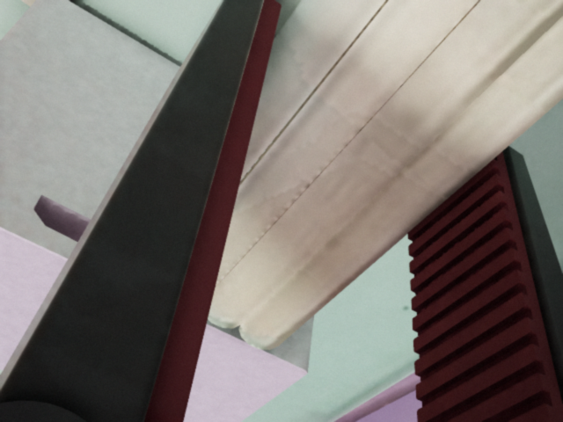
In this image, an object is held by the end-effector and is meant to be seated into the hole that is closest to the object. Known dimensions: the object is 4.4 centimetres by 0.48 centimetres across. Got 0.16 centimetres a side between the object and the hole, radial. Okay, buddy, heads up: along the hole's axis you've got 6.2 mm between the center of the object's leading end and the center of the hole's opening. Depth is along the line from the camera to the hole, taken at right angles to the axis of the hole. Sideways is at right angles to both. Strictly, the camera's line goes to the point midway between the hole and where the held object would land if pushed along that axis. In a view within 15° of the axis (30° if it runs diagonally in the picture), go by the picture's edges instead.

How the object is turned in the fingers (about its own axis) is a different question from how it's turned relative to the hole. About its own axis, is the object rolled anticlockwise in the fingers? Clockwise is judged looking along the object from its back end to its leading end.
no

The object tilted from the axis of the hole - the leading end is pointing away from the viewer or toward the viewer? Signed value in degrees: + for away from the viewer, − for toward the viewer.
-2

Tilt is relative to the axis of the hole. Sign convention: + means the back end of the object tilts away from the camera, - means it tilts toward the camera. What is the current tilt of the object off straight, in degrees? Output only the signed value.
+2

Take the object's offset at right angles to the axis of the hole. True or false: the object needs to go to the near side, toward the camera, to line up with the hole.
False

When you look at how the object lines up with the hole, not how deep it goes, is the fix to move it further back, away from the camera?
Yes

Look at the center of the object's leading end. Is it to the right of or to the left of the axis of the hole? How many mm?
right, 17.7 mm

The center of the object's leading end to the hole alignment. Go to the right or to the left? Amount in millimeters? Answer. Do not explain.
left, 17.7 mm

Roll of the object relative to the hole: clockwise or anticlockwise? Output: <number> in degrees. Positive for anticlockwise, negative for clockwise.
-10

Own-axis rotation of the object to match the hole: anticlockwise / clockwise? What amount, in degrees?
anticlockwise, 10 degrees

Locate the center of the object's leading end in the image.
(190, 299)

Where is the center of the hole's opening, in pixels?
(129, 252)

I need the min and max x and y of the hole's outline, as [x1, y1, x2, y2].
[34, 195, 217, 303]

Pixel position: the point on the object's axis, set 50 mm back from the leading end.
(315, 158)

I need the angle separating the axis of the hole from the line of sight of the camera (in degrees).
39 degrees

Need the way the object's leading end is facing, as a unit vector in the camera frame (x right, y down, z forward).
[-0.54, 0.59, 0.60]

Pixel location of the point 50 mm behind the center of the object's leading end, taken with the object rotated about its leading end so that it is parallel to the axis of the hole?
(314, 165)

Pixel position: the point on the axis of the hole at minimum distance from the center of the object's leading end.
(139, 238)

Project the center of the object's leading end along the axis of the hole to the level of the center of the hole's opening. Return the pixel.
(178, 312)
